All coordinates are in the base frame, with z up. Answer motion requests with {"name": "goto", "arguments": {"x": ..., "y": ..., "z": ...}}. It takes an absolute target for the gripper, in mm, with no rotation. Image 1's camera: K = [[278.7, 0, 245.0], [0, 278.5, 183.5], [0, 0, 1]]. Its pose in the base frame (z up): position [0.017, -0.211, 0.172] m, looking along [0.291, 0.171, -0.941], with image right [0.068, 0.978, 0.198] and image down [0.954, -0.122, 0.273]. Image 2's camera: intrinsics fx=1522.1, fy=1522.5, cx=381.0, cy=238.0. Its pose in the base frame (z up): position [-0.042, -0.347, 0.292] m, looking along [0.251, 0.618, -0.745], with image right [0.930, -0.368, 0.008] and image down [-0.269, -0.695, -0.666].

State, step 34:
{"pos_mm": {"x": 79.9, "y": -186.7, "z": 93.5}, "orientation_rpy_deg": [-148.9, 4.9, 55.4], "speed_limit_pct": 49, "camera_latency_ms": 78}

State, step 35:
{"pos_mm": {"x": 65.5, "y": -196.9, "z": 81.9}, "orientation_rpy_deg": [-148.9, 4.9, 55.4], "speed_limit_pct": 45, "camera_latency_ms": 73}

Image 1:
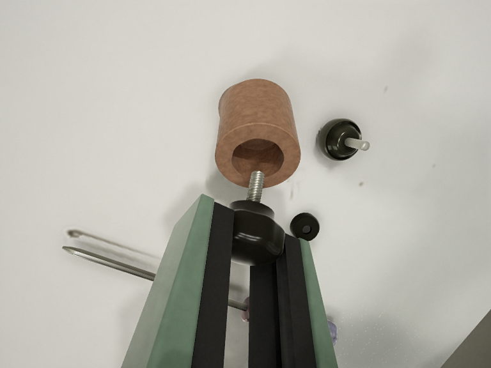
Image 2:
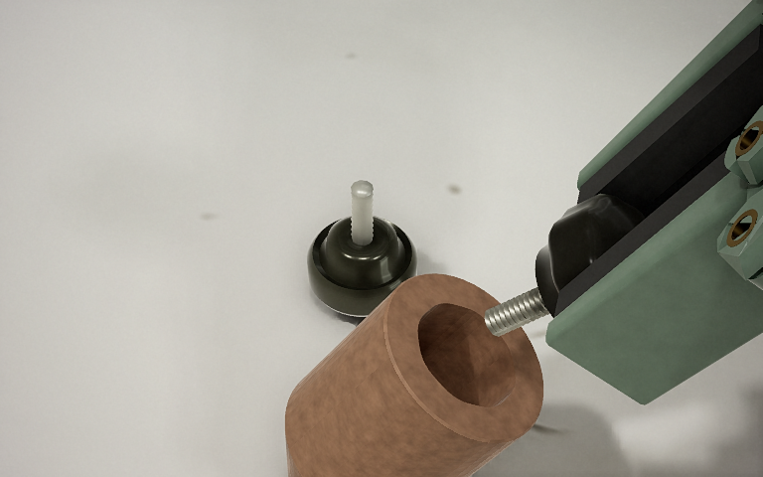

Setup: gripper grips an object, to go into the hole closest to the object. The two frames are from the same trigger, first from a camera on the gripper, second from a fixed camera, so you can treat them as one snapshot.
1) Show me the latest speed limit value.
45%

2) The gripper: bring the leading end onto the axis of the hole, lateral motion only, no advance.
{"name": "goto", "arguments": {"x": 67.9, "y": -196.6, "z": 80.6}}

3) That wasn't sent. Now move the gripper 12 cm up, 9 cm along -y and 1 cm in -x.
{"name": "goto", "arguments": {"x": 55.5, "y": -286.9, "z": 201.9}}

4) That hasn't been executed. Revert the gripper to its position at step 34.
{"name": "goto", "arguments": {"x": 79.9, "y": -186.7, "z": 93.5}}
